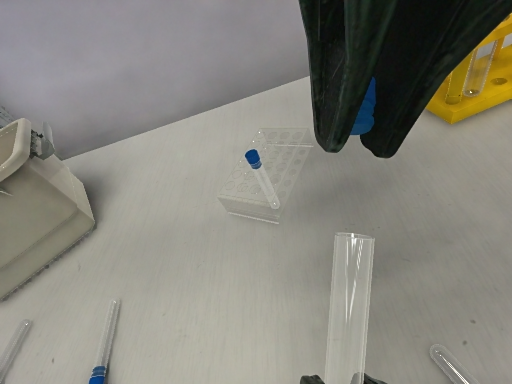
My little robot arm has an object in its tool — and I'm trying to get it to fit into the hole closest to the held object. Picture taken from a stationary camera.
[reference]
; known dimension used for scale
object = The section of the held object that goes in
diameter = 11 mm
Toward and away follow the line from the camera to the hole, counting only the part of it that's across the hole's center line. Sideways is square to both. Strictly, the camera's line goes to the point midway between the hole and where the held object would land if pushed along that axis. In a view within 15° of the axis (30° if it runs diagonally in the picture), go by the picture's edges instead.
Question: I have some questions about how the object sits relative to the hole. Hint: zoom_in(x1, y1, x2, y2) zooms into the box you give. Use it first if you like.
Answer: zoom_in(250, 70, 460, 280)
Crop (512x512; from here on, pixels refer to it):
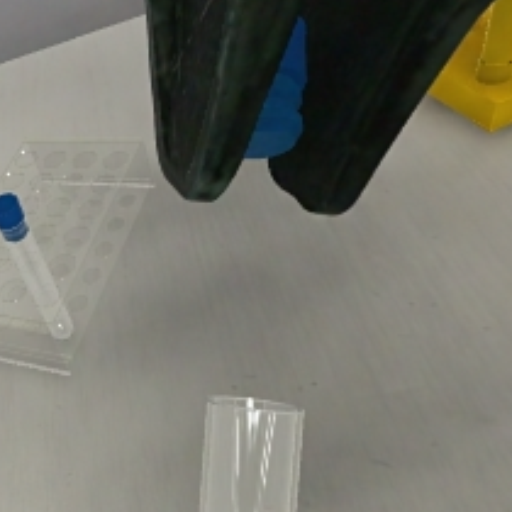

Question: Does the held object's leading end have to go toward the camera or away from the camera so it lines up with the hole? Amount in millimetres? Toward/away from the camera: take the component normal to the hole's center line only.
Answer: Unclear from this view: probably between 11 mm toward and 1 mm away. I'd look again from closer, or from another side.

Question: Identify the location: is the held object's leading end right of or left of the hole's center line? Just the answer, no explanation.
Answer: left

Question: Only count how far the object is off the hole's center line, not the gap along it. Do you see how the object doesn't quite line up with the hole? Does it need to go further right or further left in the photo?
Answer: It needs to go further right.

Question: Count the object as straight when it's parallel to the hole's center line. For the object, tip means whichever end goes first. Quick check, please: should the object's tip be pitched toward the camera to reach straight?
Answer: No

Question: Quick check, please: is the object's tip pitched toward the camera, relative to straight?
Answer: Yes

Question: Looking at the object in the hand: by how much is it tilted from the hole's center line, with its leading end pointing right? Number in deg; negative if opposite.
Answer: 5

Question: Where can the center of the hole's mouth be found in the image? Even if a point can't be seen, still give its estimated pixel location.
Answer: (254, 403)

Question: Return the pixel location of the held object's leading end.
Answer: (259, 145)

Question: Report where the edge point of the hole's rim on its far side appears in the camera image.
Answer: (254, 398)

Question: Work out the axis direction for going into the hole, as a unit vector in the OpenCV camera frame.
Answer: [-0.08, 1.00, -0.02]

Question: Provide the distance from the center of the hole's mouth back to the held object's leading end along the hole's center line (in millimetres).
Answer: 35 mm

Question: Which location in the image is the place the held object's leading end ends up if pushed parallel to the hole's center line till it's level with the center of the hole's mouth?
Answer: (240, 399)
